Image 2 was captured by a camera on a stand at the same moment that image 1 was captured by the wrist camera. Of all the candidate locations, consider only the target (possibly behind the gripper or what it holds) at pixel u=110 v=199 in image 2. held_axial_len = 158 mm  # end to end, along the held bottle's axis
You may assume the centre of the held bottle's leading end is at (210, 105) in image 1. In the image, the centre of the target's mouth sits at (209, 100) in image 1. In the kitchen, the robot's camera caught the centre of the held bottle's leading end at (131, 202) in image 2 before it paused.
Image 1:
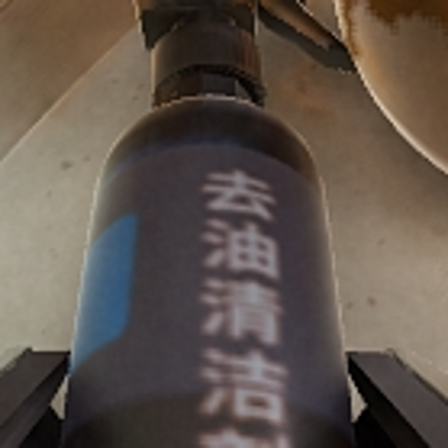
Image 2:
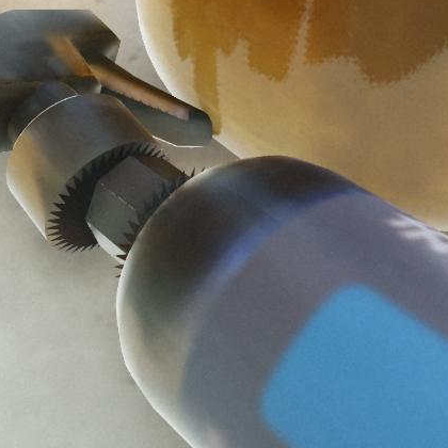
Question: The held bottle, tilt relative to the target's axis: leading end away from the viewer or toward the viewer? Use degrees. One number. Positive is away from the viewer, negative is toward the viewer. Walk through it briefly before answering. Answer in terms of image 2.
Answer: If it were straight, the held bottle would be seen about 59° from end-on
It's seen about 45° from end-on
Its back end leans 59 - 45 = 14° toward the viewer, so its leading end points away from the viewer
Answer: 14

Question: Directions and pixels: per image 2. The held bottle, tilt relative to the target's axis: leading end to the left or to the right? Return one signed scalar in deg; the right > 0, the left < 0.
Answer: -9

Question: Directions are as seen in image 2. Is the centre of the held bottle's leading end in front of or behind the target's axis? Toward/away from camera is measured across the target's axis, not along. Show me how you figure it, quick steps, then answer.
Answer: Image 2: leading end at (131, 202), target at (110, 199)
Image 1: leading end at (210, 105), target at (209, 100)
Let g be the gap along the axis, d the offset away from image 2's camera, and s the offset to the right in image 2
s ≈ 2.8 mm
In image 2 it looks 2.8 mm out along the axis: 0.85 g + 0.53 d = 2.8
In image 1 it looks 0.1 mm across the axis (right is positive): 0.66 d + 0.75 s = 0.1
Solving: g = 5.2 mm, d = -3.0 mm
Answer: In front

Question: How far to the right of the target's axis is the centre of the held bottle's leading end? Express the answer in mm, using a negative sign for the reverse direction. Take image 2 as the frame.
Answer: 2.8
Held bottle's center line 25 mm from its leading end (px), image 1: (209, 166)
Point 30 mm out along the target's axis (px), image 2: (198, 307)
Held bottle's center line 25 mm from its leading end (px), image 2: (211, 264)
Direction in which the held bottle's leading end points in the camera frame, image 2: [-0.60, -0.45, 0.66]
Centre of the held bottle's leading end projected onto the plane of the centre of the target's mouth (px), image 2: (116, 184)
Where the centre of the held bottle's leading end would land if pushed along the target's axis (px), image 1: (209, 90)
